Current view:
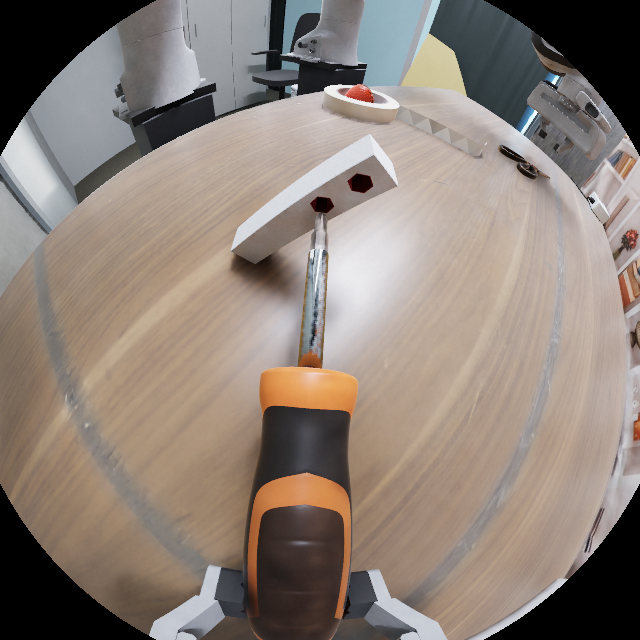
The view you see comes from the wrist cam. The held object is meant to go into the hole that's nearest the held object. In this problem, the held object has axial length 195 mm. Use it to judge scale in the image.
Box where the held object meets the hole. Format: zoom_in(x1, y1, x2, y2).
zoom_in(270, 190, 370, 290)
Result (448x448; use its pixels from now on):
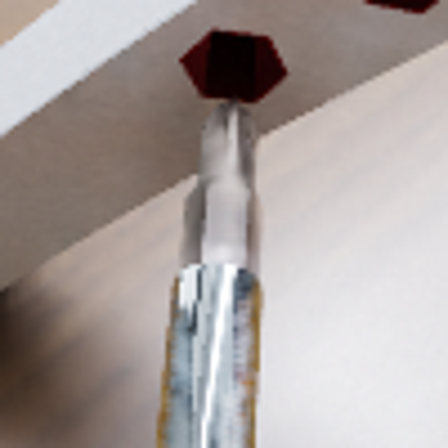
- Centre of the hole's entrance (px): (234, 67)
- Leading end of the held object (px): (232, 104)
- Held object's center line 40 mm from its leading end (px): (207, 436)
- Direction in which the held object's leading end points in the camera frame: [0.06, -0.93, 0.37]
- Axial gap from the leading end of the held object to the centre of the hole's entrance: 4 mm
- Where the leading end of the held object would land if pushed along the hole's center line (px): (234, 81)

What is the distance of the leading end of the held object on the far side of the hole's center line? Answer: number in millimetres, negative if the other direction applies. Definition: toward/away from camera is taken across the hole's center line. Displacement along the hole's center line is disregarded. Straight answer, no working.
2

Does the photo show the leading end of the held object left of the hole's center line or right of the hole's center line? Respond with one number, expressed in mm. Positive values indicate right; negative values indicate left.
0

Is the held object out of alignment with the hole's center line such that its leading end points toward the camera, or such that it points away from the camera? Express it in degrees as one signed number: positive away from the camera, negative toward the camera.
-0.2
